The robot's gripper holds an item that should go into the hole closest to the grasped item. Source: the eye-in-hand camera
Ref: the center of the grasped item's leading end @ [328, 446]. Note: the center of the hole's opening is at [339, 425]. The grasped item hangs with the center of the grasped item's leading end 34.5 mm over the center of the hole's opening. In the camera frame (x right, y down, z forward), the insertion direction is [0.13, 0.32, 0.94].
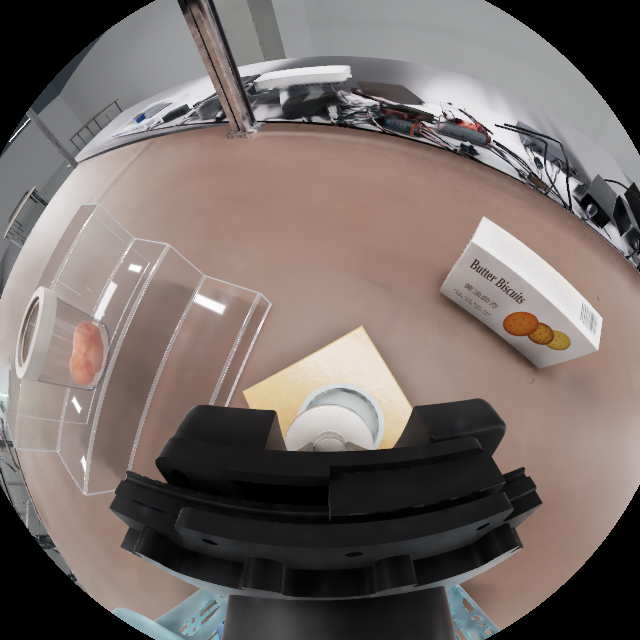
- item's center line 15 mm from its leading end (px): [329, 450]
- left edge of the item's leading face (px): [284, 445]
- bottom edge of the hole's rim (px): [339, 463]
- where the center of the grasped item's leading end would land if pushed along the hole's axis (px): [332, 439]
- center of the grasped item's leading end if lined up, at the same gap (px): [337, 430]
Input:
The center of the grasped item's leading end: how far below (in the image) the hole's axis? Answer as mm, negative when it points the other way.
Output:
+11.6
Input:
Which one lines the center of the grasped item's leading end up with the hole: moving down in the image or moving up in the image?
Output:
up
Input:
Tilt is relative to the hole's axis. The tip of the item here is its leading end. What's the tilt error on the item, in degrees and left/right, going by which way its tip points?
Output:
7° left
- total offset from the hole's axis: 13.0 mm
